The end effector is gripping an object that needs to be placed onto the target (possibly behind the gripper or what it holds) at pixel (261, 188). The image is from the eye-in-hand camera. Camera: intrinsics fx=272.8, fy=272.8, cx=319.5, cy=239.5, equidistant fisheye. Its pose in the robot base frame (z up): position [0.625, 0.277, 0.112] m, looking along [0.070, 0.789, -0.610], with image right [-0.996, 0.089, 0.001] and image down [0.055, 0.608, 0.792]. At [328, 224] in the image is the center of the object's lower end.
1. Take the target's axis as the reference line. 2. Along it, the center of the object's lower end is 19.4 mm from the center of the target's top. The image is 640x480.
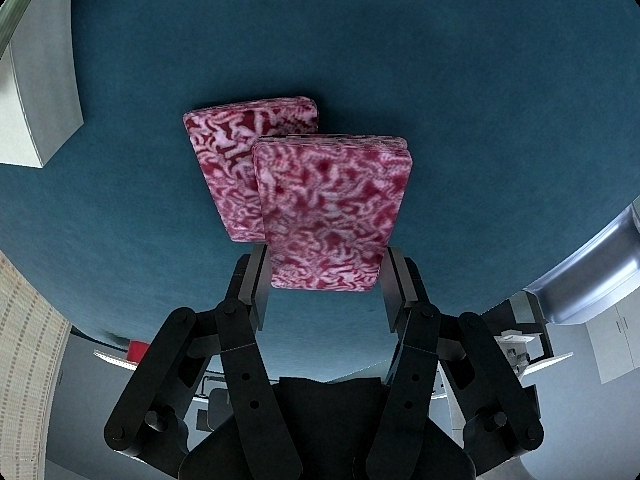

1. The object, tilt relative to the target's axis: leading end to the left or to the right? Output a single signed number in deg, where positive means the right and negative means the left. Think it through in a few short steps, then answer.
Leading end at [328, 224]
10 mm back along its center line: [328, 239]
If it were straight, that would be at [329, 241]
The difference has a component of 0.6 px to the left
At about 2.28 px/mm, that's 0.6 / 2.28 = 0.3 mm
Its back end leans asin(0.3 / 10) = 2° that way, so its leading end points to the right
Final answer: 2
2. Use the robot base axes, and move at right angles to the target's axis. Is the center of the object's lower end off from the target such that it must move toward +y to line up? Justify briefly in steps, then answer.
Move to the right ≈ -33.3 mm, along [-0.98, 0.22, 0.00]
Move away from the viewer ≈ -0.9 mm, along [0.22, 0.98, 0.00]
y: -33.3 × 0.22 + -0.9 × 0.98 = -8.2 mm
Final answer: No
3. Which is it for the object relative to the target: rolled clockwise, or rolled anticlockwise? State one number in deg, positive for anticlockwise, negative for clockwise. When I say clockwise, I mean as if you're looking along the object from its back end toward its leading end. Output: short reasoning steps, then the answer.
Across its leading end, its midline runs from [266, 224] to [390, 224]
Matched to the target, that would run from [266, 225] to [390, 223]
So it's rolled about 1° clockwise
Final answer: -1
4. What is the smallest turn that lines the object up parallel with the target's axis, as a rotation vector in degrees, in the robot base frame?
[-6, 0, 0]
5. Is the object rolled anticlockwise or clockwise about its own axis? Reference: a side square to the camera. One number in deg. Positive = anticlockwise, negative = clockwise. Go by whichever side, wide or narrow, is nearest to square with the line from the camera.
-2
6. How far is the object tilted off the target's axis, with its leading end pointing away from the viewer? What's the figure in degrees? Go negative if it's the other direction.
6
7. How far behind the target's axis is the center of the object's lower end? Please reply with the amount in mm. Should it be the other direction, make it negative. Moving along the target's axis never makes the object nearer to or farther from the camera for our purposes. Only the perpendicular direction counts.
0.9
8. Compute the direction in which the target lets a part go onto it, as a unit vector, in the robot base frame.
[0.00, 0.00, -1.00]
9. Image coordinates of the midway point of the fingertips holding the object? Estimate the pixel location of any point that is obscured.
[327, 262]
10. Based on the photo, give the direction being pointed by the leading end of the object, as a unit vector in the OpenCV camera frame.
[0.01, -0.72, 0.69]
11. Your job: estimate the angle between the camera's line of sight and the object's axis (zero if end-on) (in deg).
43°
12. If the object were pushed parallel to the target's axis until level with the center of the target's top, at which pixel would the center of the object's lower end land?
[327, 195]
